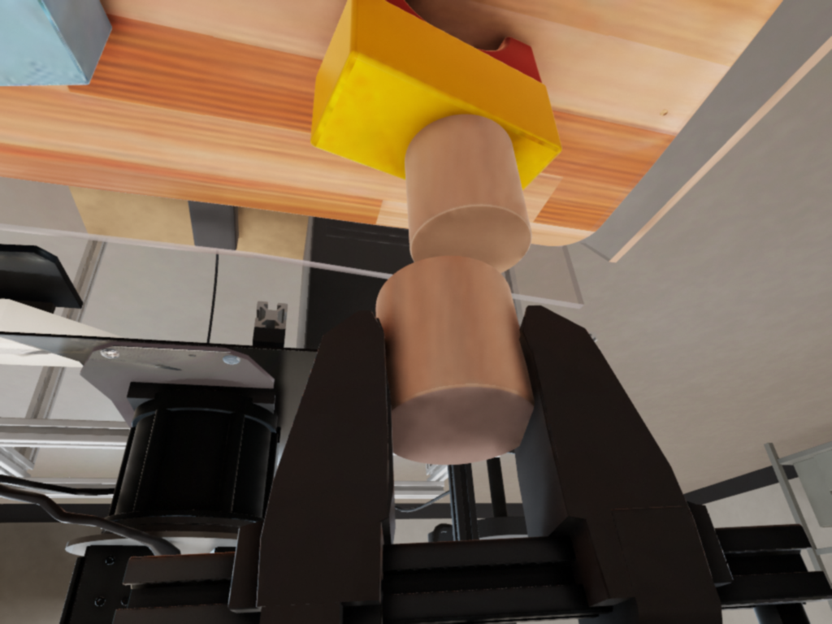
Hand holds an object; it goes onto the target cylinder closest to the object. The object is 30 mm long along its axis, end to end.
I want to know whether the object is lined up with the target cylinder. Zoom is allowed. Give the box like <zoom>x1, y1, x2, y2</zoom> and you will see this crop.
<zoom>250, 110, 690, 550</zoom>
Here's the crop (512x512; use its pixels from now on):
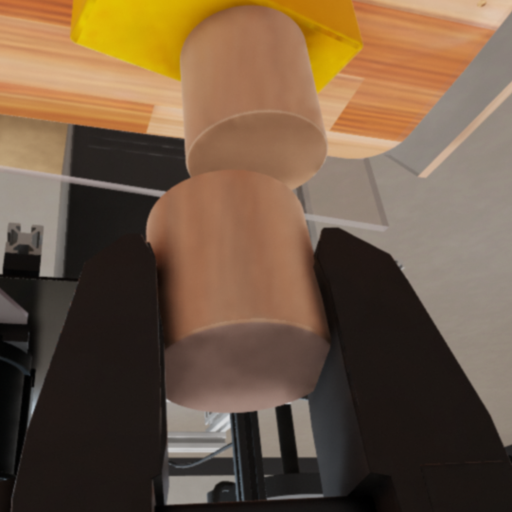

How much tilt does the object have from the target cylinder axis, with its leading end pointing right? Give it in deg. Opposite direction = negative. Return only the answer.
-2

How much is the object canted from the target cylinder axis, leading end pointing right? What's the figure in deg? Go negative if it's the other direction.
-2

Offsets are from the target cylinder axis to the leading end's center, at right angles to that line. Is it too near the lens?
Yes

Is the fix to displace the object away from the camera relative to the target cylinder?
Yes

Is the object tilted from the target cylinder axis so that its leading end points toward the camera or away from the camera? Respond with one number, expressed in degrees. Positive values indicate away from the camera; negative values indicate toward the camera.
+10

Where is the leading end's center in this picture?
(224, 225)

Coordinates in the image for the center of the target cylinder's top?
(256, 160)

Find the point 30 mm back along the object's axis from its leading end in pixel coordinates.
(242, 370)

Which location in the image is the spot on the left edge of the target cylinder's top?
(185, 169)

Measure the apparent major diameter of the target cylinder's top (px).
144 px

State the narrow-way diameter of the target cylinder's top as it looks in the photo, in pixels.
88 px

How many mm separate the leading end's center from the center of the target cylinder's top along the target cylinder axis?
16 mm

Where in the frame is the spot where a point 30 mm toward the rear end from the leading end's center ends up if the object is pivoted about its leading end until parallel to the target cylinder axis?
(239, 383)

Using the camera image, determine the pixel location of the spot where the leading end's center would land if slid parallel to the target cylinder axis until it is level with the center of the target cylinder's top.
(218, 158)
